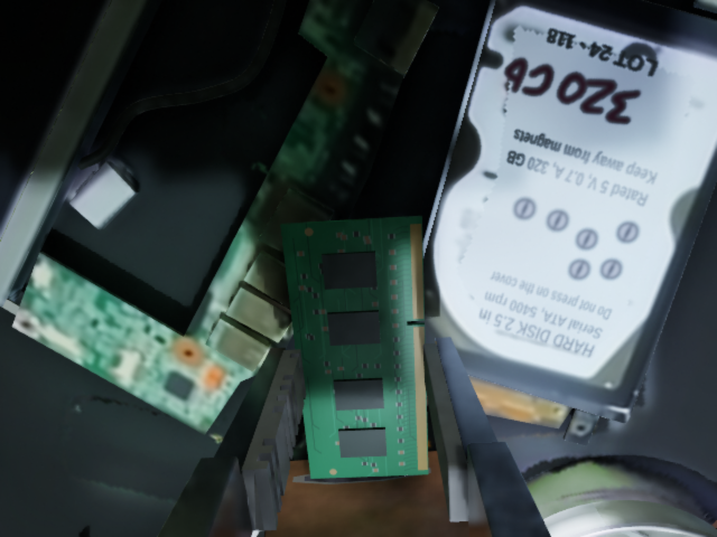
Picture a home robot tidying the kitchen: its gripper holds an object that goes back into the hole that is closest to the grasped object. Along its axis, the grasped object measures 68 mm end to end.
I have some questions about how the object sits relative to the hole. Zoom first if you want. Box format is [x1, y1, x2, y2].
[140, 127, 550, 537]
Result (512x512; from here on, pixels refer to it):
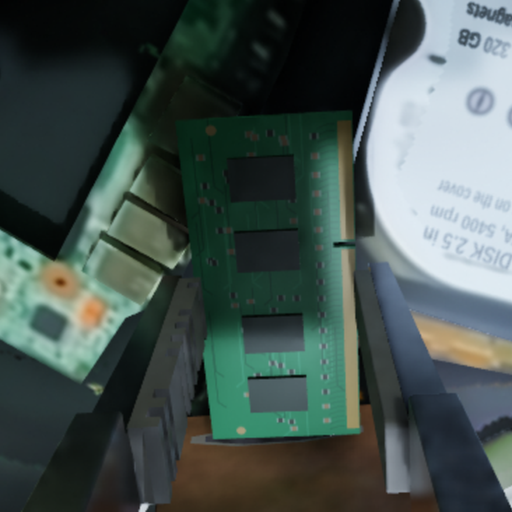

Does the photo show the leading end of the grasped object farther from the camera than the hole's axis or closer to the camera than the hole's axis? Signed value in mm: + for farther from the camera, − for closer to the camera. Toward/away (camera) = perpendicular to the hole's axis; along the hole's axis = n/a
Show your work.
Leading end at (286, 434), hole at (276, 434)
Gap along the axis ≈ 6.1 mm
Pushed straight in, it lands at (289, 453)
Its miss has a component of 20.9 px closer to the camera
Scale that way ≈ 4.09 px/mm
Offset = 20.9 / 4.09 = 5.1 mm
Answer: -5.1

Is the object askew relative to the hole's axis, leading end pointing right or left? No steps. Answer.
Left

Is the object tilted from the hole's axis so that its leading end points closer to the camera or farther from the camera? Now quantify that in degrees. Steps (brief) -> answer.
Leading end at (286, 434)
50 mm back along its center line: (270, 210)
If it were straight, that would be at (256, 243)
The difference has a component of 35.3 px farther from the camera
At about 3.48 px/mm, that's 35.3 / 3.48 = 10.1 mm
Its back end leans asin(10.1 / 50) = 12° that way, so its leading end points closer to the camera
Answer: Closer, 12°
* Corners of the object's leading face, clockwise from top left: (213, 435), (359, 430), (360, 433), (213, 439)
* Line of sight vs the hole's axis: 37°
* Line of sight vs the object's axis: 49°
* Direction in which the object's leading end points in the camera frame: [0.06, 0.93, 0.35]
